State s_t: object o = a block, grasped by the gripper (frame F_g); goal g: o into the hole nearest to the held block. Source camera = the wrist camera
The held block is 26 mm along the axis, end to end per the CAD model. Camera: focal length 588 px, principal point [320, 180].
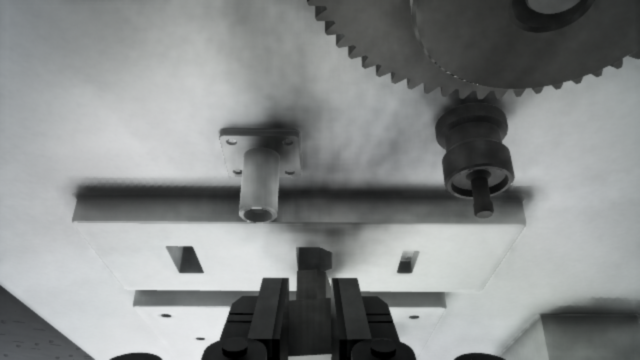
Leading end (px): [315, 282]
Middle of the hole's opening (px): [314, 261]
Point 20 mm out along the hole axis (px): [314, 329]
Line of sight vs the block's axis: 63.9°
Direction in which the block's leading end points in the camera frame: [0.00, -0.81, 0.59]
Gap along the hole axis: 3.1 mm
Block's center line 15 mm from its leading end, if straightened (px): [315, 332]
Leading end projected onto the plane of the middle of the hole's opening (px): [315, 272]
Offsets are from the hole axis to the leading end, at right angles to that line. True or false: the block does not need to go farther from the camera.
True
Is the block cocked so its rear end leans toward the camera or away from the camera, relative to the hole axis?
Toward
